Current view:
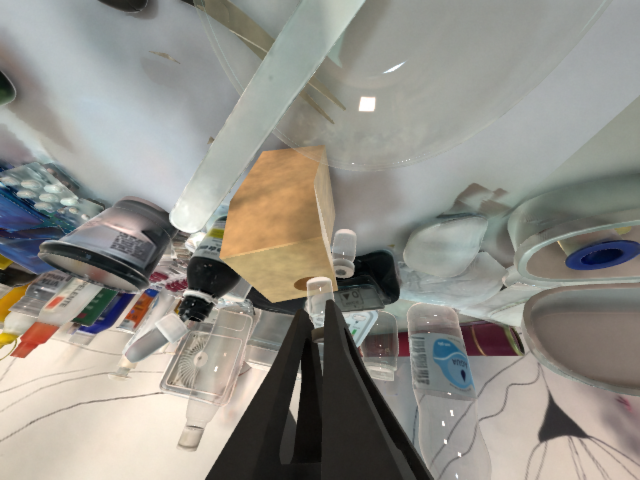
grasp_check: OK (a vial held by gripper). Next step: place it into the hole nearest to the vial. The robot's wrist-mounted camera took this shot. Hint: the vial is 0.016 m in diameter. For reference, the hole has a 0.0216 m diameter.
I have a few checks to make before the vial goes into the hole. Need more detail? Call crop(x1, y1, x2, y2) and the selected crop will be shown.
crop(260, 250, 360, 350)
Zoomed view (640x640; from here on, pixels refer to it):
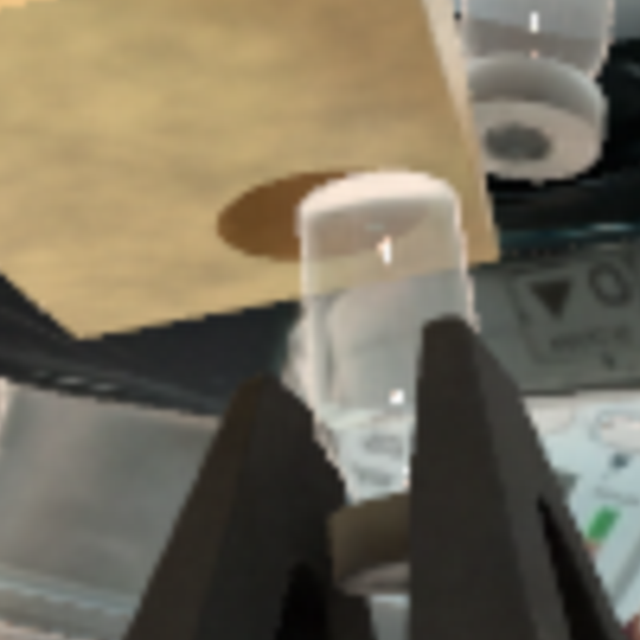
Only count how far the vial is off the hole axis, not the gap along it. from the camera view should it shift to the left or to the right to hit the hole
to the left
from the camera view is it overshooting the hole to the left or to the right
to the right
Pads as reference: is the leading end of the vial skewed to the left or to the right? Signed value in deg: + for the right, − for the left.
3
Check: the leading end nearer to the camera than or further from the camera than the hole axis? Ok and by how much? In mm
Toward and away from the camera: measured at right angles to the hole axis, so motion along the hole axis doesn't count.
1.8 mm nearer
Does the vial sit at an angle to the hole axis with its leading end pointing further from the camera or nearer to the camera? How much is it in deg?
1° further
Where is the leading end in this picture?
(377, 208)
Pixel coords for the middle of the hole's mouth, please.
(323, 218)
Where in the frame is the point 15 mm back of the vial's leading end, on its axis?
(394, 355)
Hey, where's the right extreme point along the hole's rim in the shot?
(428, 204)
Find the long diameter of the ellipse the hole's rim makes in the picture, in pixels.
212
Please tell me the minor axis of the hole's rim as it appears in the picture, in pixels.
88
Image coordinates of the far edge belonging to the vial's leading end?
(380, 241)
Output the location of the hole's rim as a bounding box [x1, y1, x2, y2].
[216, 169, 427, 260]
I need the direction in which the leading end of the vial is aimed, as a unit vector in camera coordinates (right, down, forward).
[-0.11, -0.79, 0.60]
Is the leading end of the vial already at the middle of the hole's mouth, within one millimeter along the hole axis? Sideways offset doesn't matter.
Yes
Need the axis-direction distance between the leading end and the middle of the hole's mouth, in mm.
0.5
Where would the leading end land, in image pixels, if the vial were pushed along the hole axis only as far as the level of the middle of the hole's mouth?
(377, 203)
